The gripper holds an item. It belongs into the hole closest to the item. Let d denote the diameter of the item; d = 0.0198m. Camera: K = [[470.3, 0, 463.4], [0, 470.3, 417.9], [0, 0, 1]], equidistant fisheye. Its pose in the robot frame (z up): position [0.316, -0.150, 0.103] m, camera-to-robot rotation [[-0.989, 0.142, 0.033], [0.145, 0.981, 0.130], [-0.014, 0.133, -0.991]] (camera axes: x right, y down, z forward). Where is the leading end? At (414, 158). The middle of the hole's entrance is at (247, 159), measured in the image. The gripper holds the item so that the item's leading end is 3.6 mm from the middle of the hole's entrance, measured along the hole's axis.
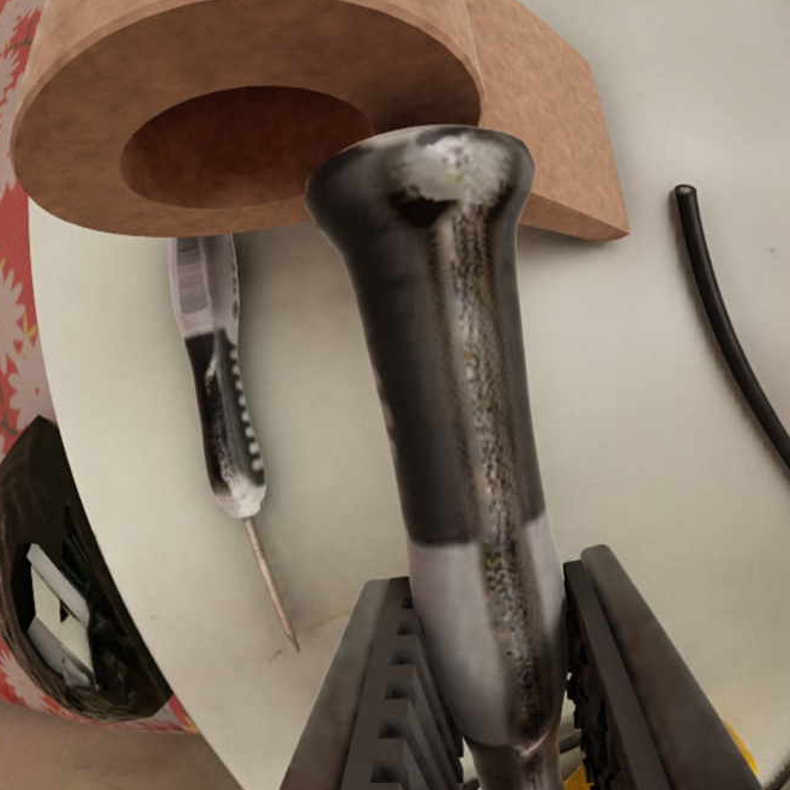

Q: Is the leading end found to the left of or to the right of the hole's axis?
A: right

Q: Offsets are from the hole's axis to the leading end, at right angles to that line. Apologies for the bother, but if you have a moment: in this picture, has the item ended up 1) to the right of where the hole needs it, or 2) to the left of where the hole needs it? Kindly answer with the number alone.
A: 1

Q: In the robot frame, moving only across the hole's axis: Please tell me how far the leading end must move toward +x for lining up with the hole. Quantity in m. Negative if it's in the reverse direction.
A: 0.0152

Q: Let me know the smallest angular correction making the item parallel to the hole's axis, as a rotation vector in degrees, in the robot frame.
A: [6, 0, -1]

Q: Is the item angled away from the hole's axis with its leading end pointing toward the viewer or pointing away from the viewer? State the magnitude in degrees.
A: toward, 6 deg

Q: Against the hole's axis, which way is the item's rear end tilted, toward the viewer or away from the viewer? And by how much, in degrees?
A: away, 6 deg

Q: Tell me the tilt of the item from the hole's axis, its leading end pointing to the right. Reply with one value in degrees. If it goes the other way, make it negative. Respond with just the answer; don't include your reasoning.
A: -3
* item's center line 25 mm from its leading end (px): (462, 435)
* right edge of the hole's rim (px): (375, 141)
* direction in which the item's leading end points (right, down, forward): [-0.16, -0.96, -0.24]
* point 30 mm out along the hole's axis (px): (288, 483)
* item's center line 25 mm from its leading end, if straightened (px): (456, 443)
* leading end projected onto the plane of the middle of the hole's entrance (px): (410, 123)
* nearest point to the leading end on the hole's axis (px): (248, 194)
